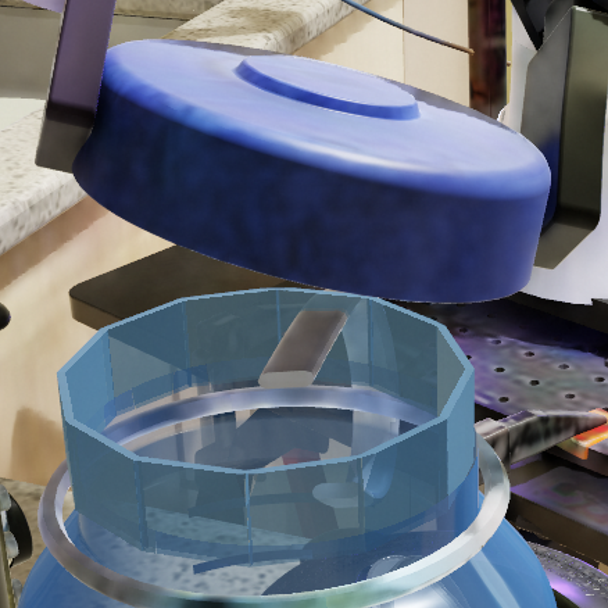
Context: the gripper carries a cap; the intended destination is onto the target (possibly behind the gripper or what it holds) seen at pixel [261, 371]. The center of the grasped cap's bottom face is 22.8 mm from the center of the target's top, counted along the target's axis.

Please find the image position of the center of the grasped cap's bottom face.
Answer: (301,222)
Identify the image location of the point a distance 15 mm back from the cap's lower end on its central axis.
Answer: (324,131)
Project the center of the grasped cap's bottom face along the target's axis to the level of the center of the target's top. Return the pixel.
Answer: (307,352)
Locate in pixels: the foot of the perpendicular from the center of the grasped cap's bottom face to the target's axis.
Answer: (254,238)
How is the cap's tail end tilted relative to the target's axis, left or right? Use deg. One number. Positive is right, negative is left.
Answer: 16
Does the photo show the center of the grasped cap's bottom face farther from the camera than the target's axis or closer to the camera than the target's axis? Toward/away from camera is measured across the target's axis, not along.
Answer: farther
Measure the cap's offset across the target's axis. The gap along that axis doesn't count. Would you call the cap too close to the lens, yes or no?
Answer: No
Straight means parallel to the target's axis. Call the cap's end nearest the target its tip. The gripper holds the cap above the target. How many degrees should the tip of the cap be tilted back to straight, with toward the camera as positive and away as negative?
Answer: -4°
